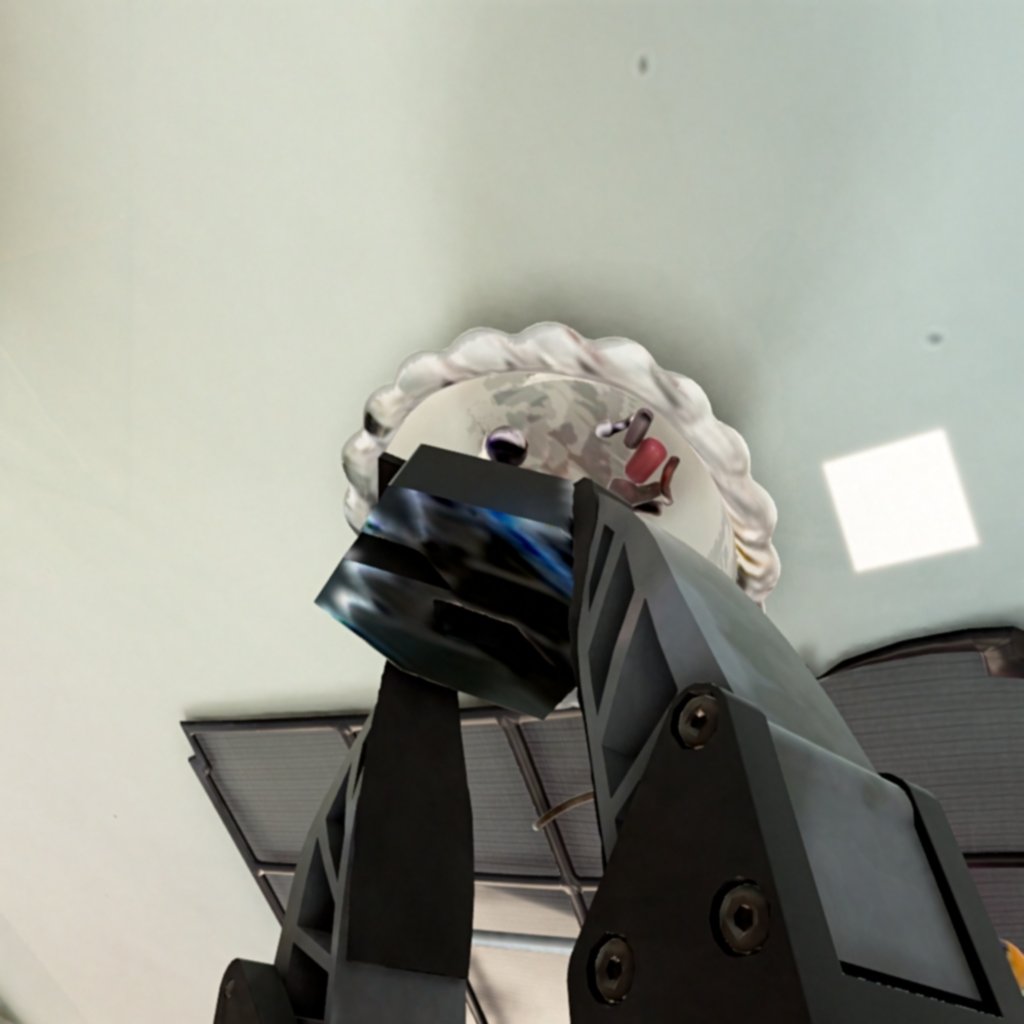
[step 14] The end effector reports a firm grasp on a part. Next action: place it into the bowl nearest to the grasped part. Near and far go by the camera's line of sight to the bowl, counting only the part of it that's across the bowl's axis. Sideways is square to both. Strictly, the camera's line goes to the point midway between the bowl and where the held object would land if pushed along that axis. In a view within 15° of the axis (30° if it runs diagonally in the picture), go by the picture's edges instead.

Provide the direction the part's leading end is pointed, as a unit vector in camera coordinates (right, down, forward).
[0.27, -0.49, 0.83]
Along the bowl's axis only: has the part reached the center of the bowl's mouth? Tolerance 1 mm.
no
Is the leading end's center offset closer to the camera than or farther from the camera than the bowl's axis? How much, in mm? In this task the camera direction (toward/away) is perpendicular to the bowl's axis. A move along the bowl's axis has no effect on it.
closer, 1 mm
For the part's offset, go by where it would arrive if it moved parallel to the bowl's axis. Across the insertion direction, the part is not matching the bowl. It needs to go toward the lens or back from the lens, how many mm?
Back from the lens, 1 mm.
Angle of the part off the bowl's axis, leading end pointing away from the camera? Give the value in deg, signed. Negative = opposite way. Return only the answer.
-1
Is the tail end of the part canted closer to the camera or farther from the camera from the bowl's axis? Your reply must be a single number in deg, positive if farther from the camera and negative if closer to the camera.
1
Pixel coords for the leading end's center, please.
(494, 554)
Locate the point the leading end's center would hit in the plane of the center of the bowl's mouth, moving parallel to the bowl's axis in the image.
(511, 524)
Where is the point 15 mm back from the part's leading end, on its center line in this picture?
(470, 600)
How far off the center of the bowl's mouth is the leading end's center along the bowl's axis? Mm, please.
12 mm
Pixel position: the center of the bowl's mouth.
(544, 547)
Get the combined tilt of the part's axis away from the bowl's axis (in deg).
1°
